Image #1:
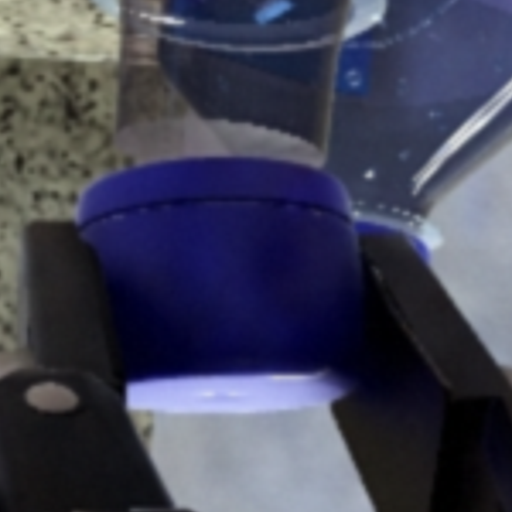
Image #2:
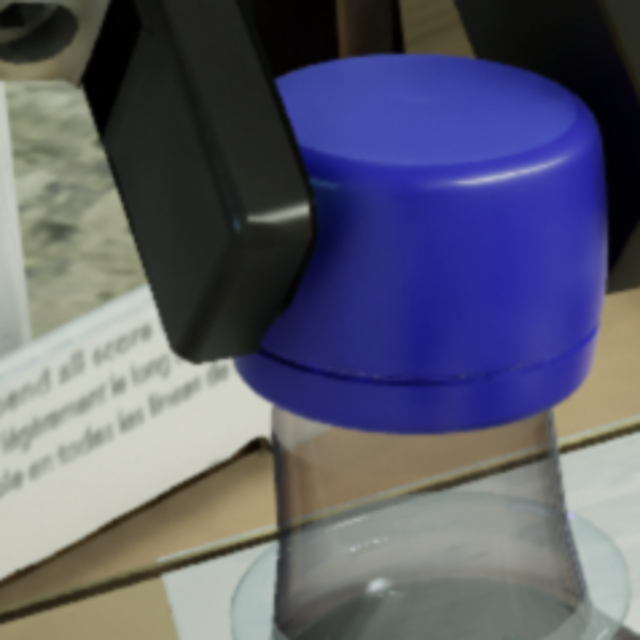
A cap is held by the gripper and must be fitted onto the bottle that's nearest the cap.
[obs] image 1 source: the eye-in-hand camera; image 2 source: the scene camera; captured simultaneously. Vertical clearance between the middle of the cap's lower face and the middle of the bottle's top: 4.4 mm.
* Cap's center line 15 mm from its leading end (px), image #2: x=415, y=188
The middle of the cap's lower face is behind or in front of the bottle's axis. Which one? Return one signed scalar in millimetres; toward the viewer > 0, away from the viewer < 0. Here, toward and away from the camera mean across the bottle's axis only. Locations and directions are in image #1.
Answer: -2
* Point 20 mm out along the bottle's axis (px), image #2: x=388, y=182
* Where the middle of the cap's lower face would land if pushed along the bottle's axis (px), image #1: x=214, y=155
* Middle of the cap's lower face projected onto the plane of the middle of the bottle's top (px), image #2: x=417, y=411
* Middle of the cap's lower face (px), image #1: x=210, y=194
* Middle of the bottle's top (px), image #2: x=410, y=403
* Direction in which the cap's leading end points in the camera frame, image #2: [-0.04, 0.93, 0.37]
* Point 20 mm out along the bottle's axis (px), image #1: x=199, y=333
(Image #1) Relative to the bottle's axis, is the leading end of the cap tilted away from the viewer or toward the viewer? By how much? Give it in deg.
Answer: 1 degree away
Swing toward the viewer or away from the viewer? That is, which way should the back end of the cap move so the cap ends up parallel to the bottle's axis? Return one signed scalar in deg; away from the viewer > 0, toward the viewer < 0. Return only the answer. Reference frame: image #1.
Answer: 1
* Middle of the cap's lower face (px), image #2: x=413, y=363
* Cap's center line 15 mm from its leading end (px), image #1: x=216, y=330
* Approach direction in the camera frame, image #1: [0.15, -0.95, 0.29]
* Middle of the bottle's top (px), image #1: x=217, y=152
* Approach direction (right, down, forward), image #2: [0.06, 0.89, 0.46]
